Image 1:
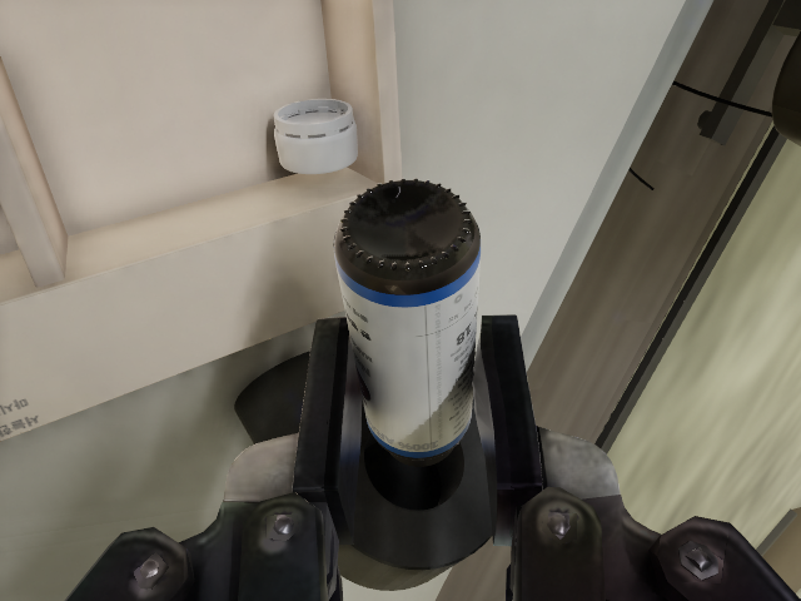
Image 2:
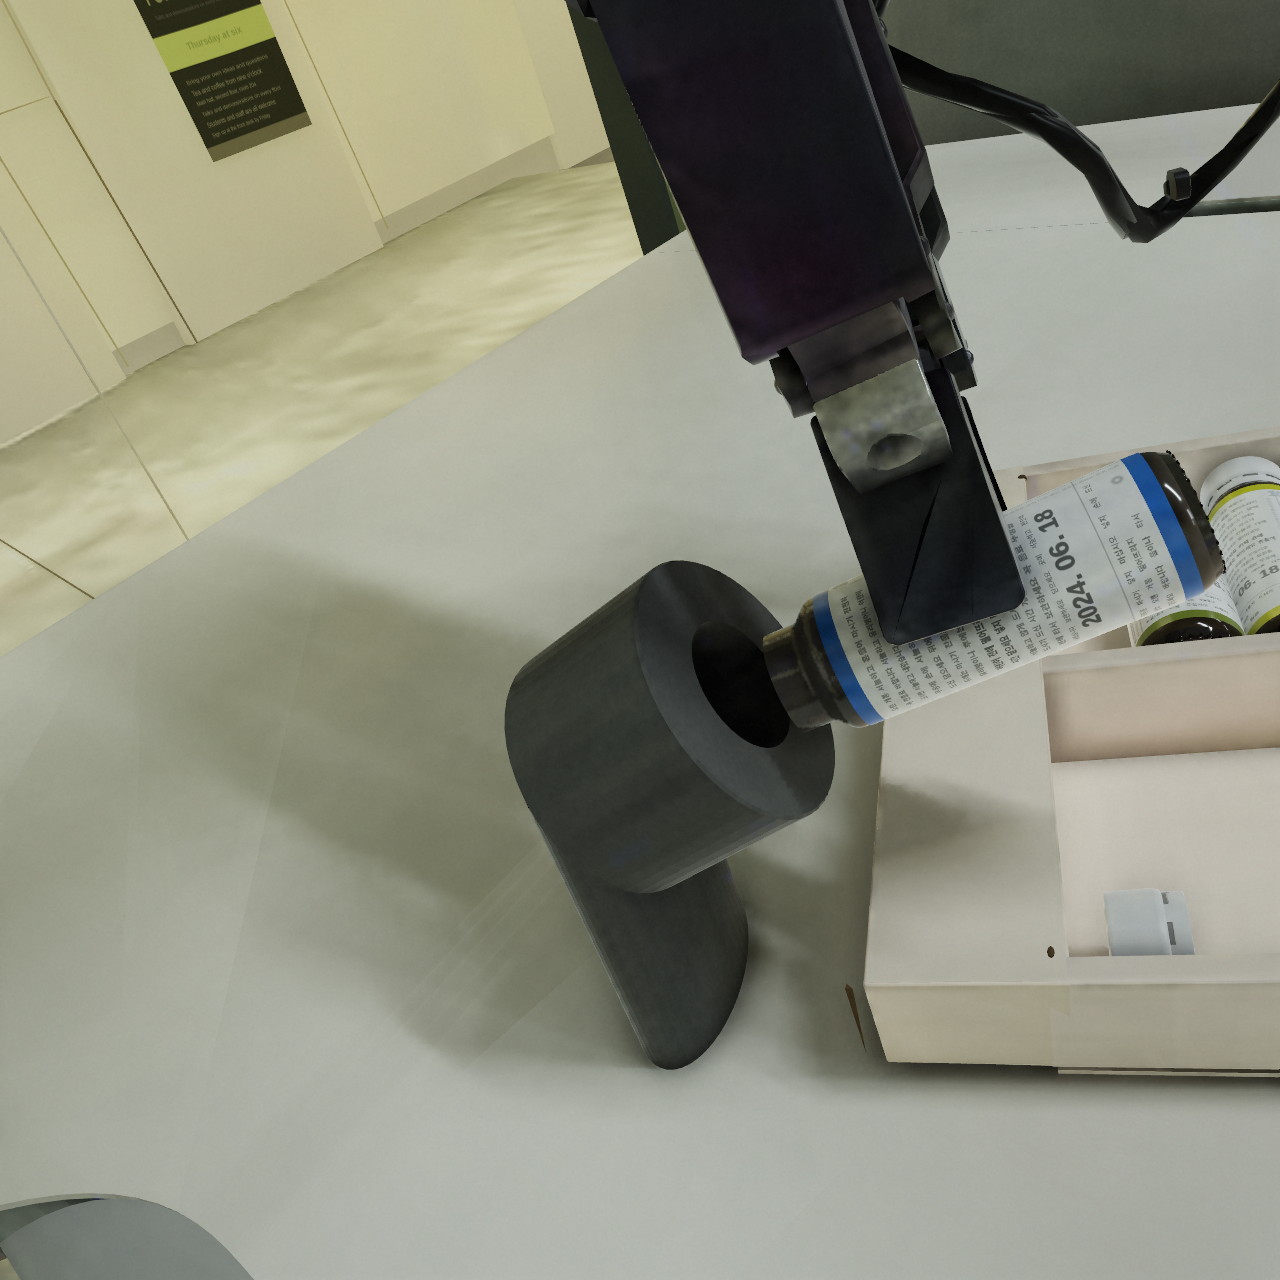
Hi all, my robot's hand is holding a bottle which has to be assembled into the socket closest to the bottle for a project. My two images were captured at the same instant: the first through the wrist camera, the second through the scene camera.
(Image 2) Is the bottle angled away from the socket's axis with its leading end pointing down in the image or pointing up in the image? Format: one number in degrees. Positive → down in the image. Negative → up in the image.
-8
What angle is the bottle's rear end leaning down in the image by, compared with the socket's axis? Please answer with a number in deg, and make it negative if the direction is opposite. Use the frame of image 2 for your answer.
8
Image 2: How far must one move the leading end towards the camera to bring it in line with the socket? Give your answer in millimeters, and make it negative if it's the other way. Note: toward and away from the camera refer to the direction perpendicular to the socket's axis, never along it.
0.2
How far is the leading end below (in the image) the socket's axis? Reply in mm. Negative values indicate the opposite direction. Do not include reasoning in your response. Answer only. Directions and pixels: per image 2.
4.1
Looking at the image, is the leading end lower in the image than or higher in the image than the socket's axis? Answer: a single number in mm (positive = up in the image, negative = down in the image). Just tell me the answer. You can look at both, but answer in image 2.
-4.1
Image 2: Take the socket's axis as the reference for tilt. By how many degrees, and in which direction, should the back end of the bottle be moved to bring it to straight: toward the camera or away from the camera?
15°, toward the camera
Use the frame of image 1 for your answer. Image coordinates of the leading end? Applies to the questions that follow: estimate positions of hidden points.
[420, 431]
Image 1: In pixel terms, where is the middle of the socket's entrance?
[414, 457]
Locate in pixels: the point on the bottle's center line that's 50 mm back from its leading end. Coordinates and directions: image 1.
[411, 300]
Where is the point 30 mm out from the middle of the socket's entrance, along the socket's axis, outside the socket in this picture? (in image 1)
[446, 413]
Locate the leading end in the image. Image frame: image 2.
[786, 683]
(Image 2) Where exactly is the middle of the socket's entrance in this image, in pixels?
[742, 683]
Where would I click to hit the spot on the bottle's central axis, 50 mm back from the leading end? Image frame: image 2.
[1068, 565]
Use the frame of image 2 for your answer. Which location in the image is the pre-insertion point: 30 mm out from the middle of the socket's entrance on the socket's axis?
[876, 599]
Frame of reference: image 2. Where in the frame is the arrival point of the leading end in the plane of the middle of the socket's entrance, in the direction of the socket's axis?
[754, 702]
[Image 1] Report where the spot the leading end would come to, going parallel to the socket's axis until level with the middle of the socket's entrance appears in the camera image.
[413, 441]
